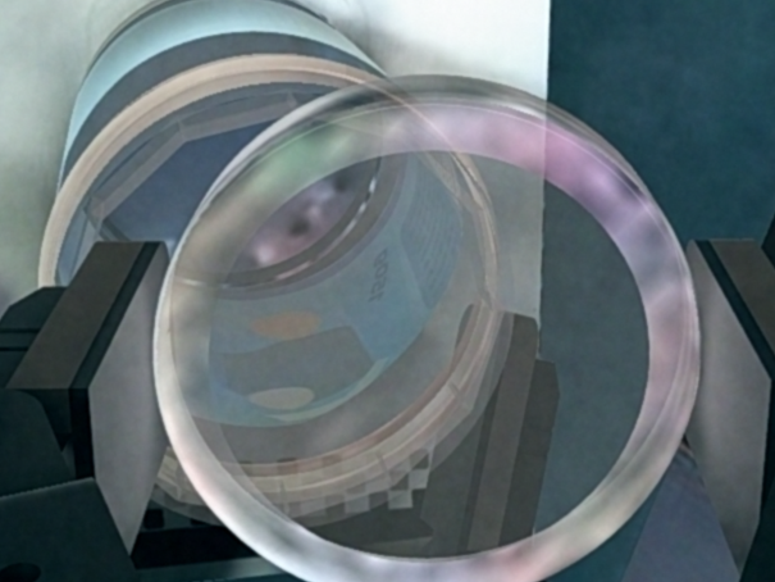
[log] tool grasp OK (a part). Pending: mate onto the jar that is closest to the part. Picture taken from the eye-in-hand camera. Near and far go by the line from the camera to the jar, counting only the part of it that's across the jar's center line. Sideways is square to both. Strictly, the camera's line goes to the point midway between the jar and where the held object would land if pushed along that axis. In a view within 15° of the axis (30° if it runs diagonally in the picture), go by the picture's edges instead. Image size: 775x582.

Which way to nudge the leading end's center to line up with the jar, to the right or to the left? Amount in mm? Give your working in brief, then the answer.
Leading end at (430, 327), jar at (290, 312)
Gap along the axis ≈ 9.7 mm
Pushed straight on, it lands at (413, 298)
Its miss has a component of 117.1 px to the right
Scale that way ≈ 8.92 px/mm
Offset = 117.1 / 8.92 = 13.1 mm
Answer: 13.1 mm left

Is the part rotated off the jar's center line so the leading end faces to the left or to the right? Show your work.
Leading end at (430, 327)
10 mm back along its center line: (432, 362)
If it were straight, that would be at (450, 360)
The difference has a component of 17.1 px to the left
At about 9.91 px/mm, that's 17.1 / 9.91 = 1.7 mm
Its back end leans asin(1.7 / 10) = 10° that way, so its leading end points to the right
Answer: Right
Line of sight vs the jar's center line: 20°
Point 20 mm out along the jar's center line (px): (313, 379)
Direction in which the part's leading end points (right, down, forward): [-0.09, -0.25, 0.96]
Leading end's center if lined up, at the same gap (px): (301, 343)
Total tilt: 11°
